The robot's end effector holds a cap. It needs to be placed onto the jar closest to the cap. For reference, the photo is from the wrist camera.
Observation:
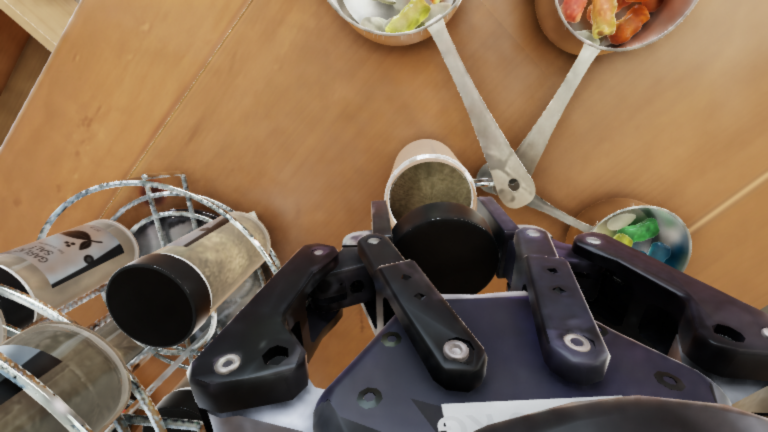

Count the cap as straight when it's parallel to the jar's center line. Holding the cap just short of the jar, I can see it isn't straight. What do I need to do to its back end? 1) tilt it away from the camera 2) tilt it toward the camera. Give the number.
2

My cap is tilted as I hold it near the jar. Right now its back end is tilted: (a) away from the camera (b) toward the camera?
a

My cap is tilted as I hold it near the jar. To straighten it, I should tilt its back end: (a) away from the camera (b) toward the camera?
b

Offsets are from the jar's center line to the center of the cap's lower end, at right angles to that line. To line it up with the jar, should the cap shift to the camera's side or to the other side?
the camera's side

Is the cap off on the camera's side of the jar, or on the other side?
the other side

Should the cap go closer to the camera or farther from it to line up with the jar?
Closer
